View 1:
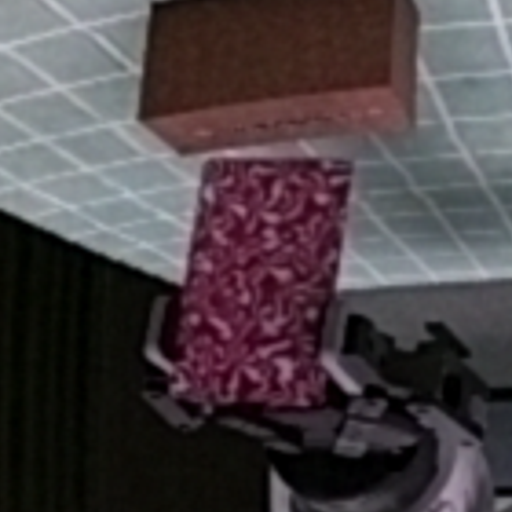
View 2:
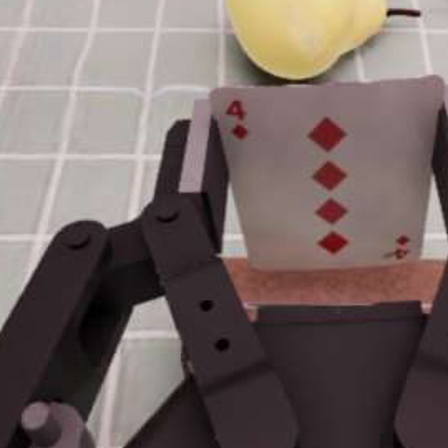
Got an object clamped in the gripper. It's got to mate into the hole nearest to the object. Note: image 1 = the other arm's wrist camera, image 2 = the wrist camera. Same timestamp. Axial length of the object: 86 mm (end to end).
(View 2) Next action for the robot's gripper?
Tilt the object's back end 6 deg right and 2 deg to the far side, pivoting on its leading end. Move the object 1.2 mm right and 7.2 mm to the near side. Then slide it straight in.
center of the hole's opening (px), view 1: (287, 123)
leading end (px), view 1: (278, 156)
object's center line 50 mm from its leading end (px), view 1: (257, 295)
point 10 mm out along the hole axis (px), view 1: (285, 148)
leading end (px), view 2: (335, 266)
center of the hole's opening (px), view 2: (331, 308)
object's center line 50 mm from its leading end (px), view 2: (330, 176)
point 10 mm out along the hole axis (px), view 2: (334, 294)
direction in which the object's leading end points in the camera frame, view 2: [0.07, 0.61, 0.79]
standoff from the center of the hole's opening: 15.6 mm
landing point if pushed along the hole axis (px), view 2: (331, 289)
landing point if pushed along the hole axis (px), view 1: (281, 115)
